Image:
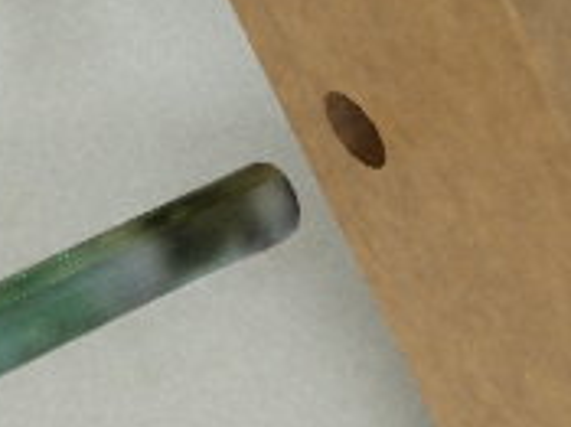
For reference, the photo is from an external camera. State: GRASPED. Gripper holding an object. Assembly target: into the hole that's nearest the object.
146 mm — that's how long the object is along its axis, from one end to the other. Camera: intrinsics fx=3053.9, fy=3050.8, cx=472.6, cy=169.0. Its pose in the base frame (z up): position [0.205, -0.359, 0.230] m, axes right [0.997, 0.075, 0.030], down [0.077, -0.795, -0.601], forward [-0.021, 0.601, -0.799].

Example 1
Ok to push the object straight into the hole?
Not yet. Tilt the object's rear end 9° down in the image and 8° away from the camera, pivoting on its leading end. Shift the object 1.0 mm up in the image and 1.6 mm toward the camera. Then slide it straight in.

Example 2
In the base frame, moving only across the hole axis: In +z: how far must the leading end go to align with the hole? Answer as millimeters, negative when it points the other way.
1.9

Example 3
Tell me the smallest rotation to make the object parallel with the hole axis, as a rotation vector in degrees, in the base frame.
[8, -7, 4]

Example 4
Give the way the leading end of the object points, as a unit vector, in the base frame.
[0.71, 0.68, -0.19]

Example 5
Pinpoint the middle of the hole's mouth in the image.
(354,130)

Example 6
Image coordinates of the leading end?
(281,195)

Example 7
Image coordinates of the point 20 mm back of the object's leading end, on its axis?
(117,272)

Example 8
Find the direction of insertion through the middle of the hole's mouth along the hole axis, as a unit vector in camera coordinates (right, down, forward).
[0.73, -0.54, 0.43]

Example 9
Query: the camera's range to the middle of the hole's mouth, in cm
30.8 cm

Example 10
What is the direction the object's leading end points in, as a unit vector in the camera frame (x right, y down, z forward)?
[0.75, -0.37, 0.55]

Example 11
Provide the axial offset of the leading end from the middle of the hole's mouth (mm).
10.0

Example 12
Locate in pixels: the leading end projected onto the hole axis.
(280,183)
